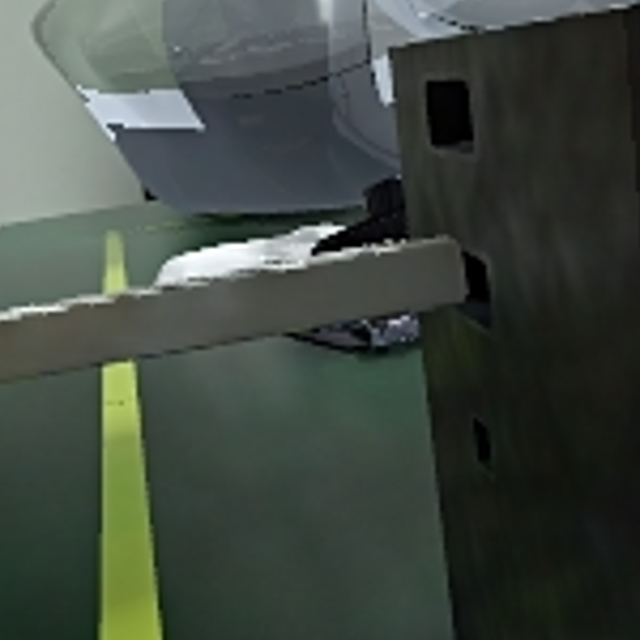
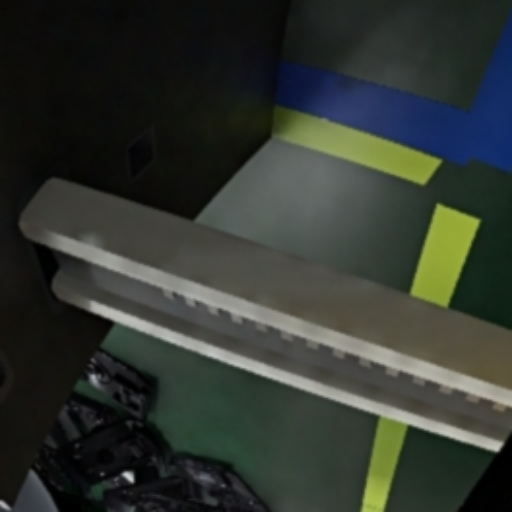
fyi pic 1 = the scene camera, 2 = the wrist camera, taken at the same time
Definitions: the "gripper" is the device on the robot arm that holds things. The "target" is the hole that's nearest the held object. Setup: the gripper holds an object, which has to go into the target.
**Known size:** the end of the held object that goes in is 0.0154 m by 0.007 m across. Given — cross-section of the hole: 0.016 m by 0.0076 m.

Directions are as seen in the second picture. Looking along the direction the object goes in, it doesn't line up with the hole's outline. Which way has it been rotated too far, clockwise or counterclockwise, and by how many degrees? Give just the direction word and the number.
counterclockwise 8
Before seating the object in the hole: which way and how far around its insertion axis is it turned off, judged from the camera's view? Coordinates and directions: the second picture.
counterclockwise 8°
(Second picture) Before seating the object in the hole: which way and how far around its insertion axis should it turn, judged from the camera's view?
clockwise 8°
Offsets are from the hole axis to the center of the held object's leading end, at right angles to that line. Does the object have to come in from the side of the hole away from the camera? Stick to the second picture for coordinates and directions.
No
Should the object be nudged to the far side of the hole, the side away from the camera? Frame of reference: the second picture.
Yes
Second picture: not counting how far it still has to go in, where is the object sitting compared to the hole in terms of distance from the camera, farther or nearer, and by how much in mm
nearer, 5.0 mm
